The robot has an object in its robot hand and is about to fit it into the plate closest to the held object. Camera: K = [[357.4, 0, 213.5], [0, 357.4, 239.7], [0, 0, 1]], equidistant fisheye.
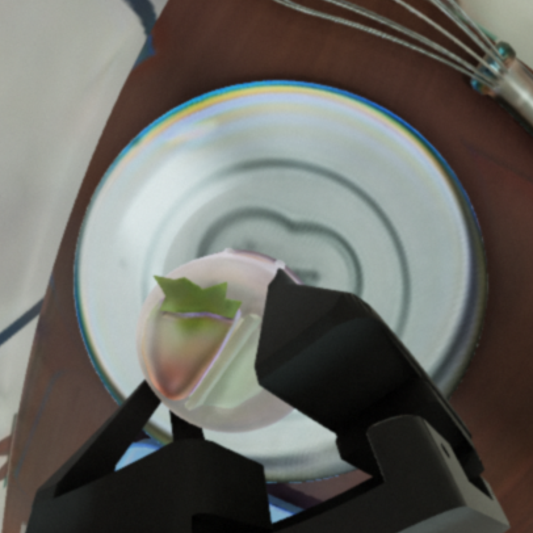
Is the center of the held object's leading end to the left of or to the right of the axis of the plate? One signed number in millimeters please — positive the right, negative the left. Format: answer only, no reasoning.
-11.9
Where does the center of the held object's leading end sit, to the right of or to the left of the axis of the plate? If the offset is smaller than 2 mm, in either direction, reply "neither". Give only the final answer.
left
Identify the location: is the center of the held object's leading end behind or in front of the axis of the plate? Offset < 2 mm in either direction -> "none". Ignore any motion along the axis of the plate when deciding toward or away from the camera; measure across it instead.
behind
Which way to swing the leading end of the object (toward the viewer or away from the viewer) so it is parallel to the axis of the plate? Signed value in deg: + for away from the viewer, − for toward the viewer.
-1
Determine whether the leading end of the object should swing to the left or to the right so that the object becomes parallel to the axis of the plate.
left
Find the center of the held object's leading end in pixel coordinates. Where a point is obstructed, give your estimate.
x=239, y=326
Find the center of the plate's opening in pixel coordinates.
x=272, y=317
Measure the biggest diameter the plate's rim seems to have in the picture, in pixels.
407
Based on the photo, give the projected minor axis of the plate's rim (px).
392
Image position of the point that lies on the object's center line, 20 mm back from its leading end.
x=228, y=343
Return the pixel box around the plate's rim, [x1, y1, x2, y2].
[77, 85, 483, 480]
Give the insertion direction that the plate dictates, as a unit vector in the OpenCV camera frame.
[0.24, -0.13, 0.96]
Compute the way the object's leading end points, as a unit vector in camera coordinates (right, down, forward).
[0.28, -0.09, 0.96]
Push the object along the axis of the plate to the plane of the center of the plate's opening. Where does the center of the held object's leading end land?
x=242, y=321
